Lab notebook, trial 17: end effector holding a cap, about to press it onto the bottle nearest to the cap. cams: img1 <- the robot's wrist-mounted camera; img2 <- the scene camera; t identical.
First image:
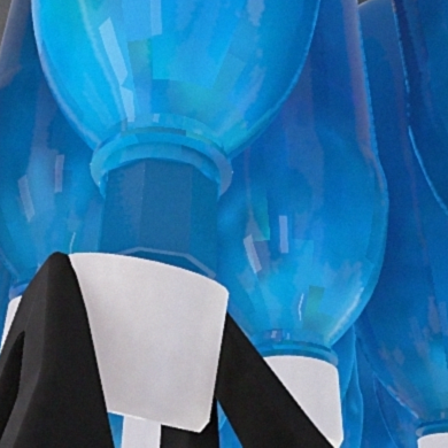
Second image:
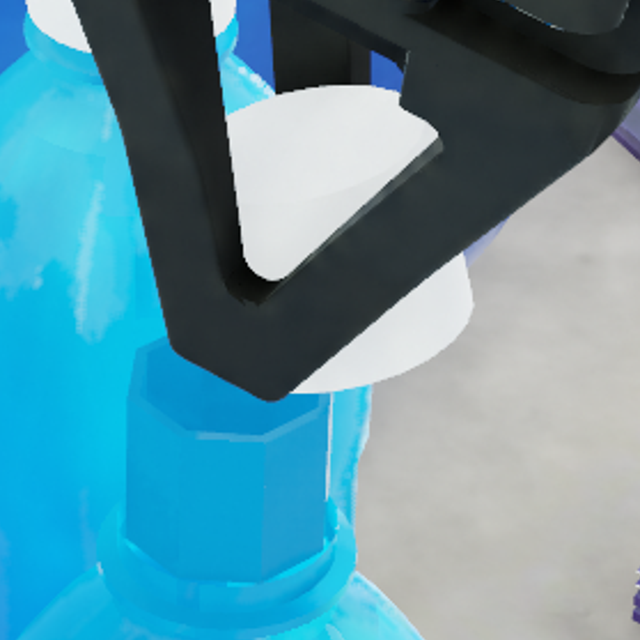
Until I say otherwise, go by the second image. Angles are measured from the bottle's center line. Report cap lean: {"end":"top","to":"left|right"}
{"end":"top","to":"left"}
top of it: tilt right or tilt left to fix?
right
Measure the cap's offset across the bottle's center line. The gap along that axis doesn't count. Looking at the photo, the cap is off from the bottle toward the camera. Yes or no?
No
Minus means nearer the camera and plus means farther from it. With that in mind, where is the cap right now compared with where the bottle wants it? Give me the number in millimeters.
+2.8 mm
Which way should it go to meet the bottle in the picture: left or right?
Left
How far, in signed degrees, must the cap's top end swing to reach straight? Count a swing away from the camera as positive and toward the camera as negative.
-6°
